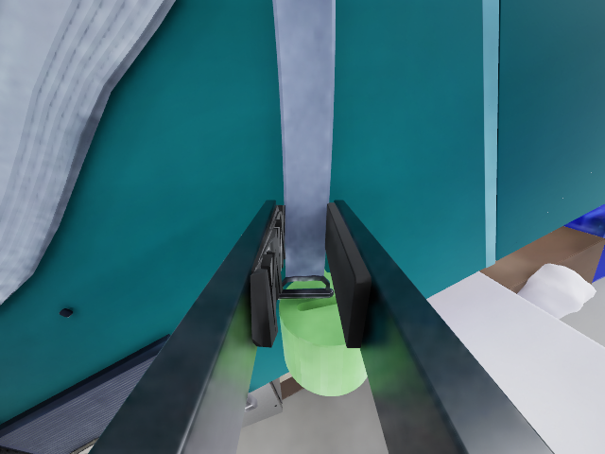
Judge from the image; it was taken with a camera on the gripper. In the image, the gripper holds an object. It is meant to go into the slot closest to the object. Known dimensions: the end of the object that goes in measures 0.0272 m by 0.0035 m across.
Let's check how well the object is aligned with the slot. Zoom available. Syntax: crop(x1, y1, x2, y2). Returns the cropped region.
crop(90, 60, 400, 370)
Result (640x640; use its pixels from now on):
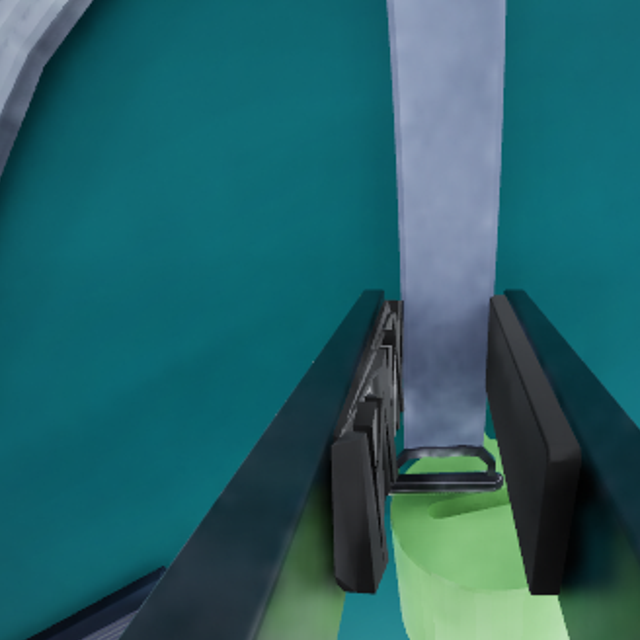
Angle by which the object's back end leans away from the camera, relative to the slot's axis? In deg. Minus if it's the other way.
1
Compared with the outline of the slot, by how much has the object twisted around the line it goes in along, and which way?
Clockwise, 13°.
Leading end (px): [442, 491]
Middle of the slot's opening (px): [490, 499]
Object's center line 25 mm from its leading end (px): [437, 393]
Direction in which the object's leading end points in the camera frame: [0.04, 0.91, 0.40]
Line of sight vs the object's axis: 48 degrees
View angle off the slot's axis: 46 degrees
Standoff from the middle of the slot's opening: 0.0030 m
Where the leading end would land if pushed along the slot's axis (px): [443, 501]
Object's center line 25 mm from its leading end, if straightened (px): [437, 394]
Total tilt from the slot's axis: 1 degree
